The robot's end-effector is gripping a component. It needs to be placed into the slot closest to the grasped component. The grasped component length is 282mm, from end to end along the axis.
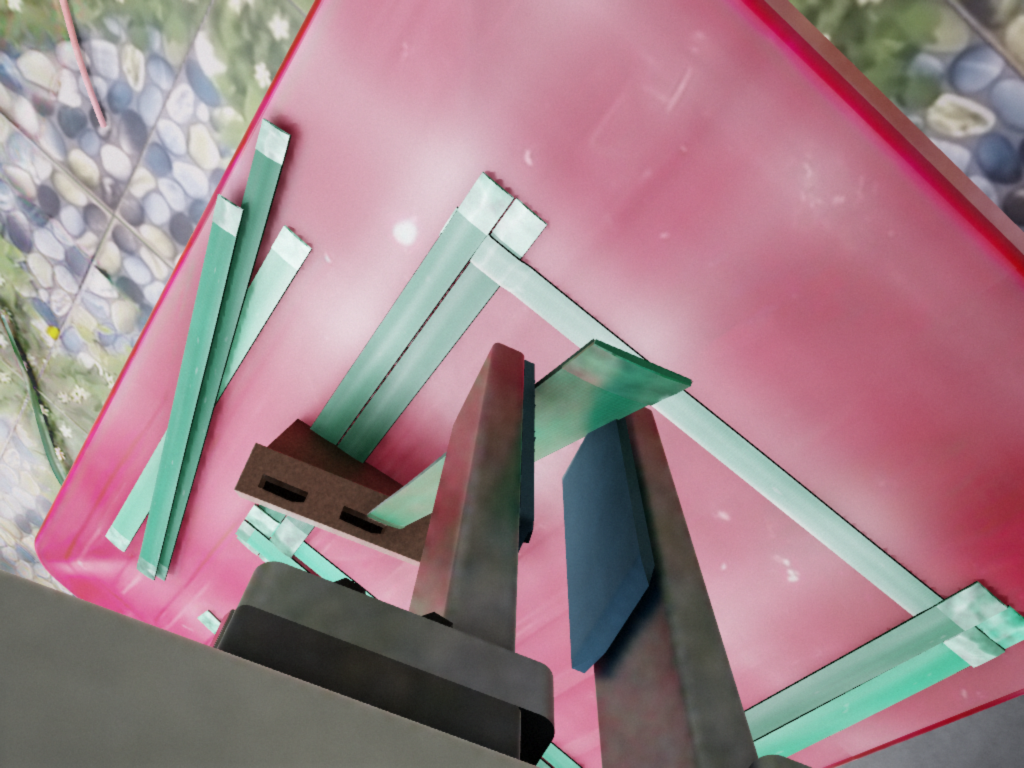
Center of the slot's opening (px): (363, 521)
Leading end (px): (383, 522)
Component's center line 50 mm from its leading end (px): (400, 511)
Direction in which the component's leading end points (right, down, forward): [-0.26, 0.22, 0.94]
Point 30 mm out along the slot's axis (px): (367, 517)
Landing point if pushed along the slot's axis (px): (382, 523)
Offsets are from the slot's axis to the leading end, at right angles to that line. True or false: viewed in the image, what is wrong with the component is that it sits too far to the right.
True
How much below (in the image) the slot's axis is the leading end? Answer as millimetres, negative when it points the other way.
0.5
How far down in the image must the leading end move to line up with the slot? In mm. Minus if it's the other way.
-0.5
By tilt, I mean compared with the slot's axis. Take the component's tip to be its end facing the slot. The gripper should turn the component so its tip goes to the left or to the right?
So the tip goes to the right.
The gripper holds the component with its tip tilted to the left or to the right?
The tip is tilted to the left.
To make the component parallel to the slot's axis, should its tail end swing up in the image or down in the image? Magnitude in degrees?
Down, 1 degree
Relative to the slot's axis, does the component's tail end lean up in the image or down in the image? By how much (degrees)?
Up, 1 degree
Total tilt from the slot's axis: 3 degrees
